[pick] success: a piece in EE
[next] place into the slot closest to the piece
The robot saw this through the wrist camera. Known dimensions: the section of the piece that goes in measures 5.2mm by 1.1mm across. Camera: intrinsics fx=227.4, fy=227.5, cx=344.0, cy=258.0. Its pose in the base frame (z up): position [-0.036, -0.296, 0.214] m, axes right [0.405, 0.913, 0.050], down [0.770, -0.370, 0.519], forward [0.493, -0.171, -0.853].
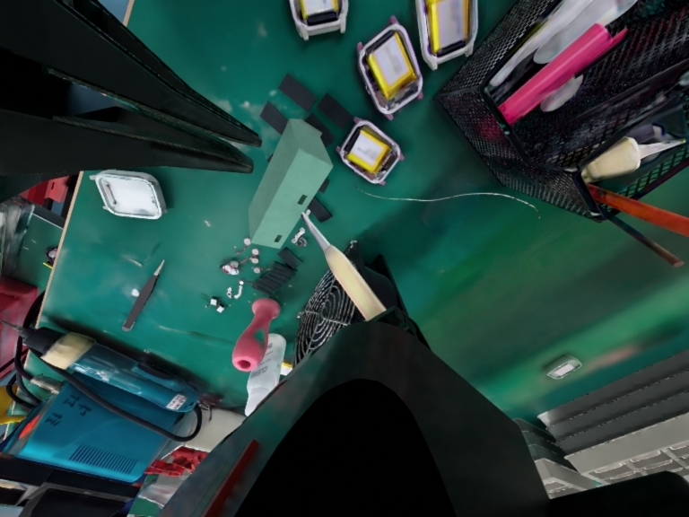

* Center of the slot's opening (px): (302, 199)
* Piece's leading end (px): (301, 213)
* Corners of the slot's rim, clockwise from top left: (302, 194), (307, 196), (301, 205), (297, 203)
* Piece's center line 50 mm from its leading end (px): (347, 275)
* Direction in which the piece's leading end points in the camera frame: [-0.54, -0.71, 0.44]
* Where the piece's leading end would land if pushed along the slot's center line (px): (300, 208)
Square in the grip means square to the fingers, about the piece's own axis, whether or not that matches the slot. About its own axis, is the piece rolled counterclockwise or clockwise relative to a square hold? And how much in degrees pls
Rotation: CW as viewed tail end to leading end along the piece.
Unclear from this view: probably between 31° clockwise and 2° counterclockwise. A closer look or another angle would help.
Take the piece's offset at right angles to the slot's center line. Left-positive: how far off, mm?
2.2 mm
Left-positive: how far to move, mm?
-2.2 mm
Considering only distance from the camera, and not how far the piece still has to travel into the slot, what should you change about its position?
Move it closer to the camera
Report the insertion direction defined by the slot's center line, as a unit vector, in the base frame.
[-0.43, -0.06, -0.90]
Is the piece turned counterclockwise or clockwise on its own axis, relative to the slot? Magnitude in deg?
Can't tell exactly from this view: somewhere between 12° clockwise and 21° counterclockwise. A closer look or another angle would help.
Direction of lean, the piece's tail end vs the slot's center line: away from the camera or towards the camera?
Away
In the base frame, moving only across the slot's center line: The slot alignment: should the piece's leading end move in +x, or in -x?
-x
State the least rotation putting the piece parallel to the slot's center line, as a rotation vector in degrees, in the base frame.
[13, -9, -6]
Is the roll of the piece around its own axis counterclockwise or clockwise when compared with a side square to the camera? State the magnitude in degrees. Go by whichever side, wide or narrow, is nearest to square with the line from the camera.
Hard to tell from this view: somewhere between 24° counterclockwise and 57° counterclockwise. I'd look again from closer, or from another side.
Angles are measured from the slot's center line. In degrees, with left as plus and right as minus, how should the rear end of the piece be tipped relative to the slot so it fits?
+17°
